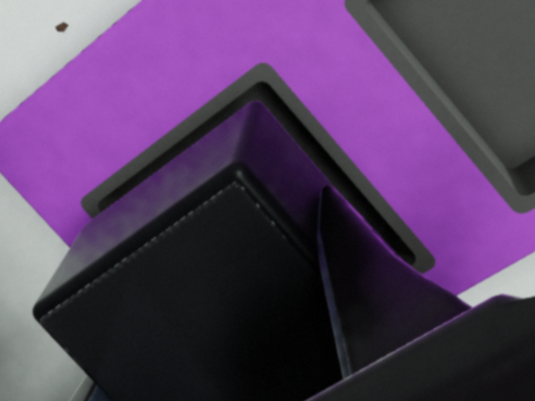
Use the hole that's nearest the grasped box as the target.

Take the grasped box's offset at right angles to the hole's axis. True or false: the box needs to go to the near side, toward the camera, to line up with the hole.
False
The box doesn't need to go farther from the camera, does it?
Yes, it does.
